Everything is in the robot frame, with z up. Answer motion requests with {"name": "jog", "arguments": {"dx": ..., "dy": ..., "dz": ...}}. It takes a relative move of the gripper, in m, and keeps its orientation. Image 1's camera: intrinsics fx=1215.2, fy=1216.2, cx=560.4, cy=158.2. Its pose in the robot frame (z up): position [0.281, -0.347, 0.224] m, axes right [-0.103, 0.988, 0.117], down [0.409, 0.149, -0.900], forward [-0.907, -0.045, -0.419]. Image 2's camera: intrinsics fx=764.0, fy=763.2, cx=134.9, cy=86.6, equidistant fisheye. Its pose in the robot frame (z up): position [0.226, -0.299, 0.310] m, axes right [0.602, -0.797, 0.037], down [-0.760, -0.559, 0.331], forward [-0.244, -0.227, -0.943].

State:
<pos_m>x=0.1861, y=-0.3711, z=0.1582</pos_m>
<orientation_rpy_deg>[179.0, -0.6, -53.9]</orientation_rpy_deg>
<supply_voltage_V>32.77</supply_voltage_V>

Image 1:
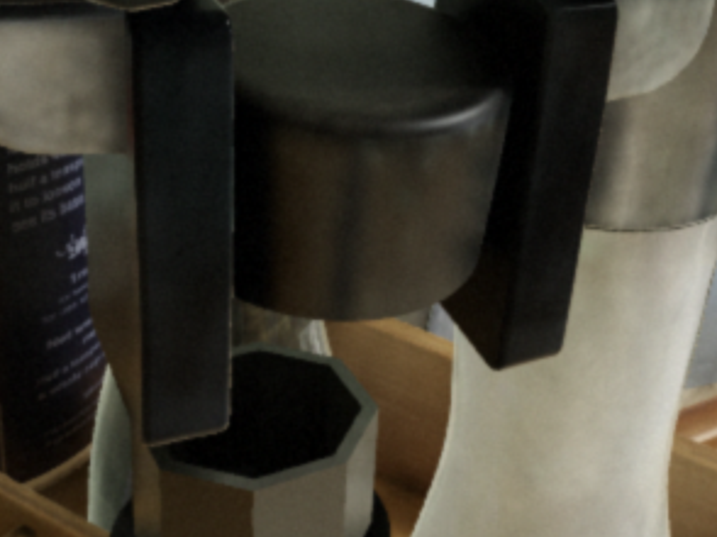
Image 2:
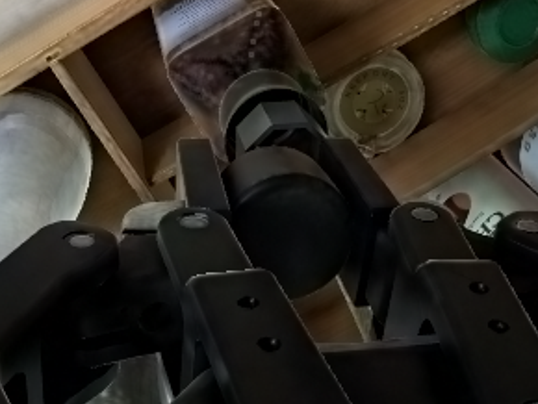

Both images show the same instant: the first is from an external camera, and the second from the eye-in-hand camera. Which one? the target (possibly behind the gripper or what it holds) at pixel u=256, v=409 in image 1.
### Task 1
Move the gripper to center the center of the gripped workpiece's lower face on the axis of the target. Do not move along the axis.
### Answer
{"name": "jog", "arguments": {"dx": 0.0059, "dy": -0.0050, "dz": 0.0000}}
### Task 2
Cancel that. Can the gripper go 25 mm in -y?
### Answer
{"name": "jog", "arguments": {"dx": 0.0000, "dy": -0.0250, "dz": 0.0000}}
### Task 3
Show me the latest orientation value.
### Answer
[179.0, -0.6, -53.9]
